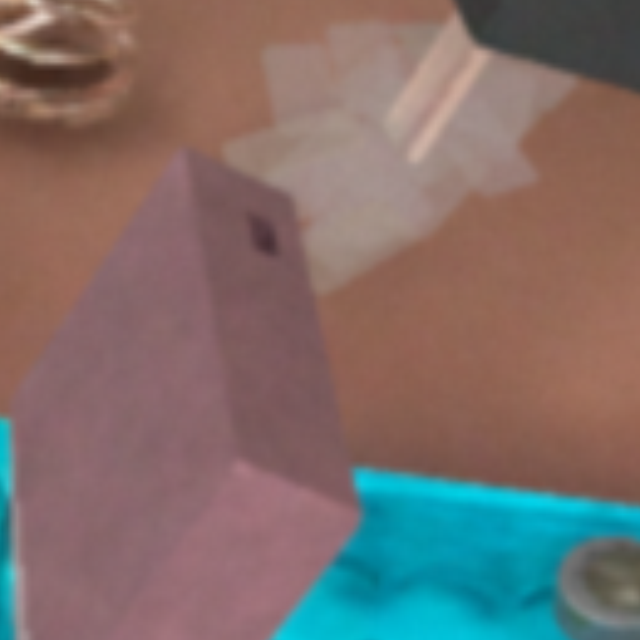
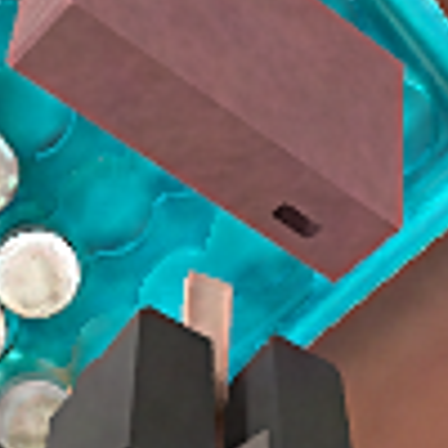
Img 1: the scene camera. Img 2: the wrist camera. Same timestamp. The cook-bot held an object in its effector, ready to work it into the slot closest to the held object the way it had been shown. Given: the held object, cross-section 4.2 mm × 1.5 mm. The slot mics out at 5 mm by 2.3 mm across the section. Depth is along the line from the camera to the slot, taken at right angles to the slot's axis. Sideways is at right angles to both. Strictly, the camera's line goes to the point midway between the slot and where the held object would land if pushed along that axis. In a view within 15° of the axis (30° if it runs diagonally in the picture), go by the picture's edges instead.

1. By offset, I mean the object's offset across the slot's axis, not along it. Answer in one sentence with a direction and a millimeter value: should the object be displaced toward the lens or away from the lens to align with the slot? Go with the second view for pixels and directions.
It should be displaced 5.1 mm away from the lens.
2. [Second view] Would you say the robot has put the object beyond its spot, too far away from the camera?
No
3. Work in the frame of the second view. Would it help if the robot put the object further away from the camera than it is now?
Yes
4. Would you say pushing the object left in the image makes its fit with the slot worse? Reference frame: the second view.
Yes
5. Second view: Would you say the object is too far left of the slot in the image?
Yes
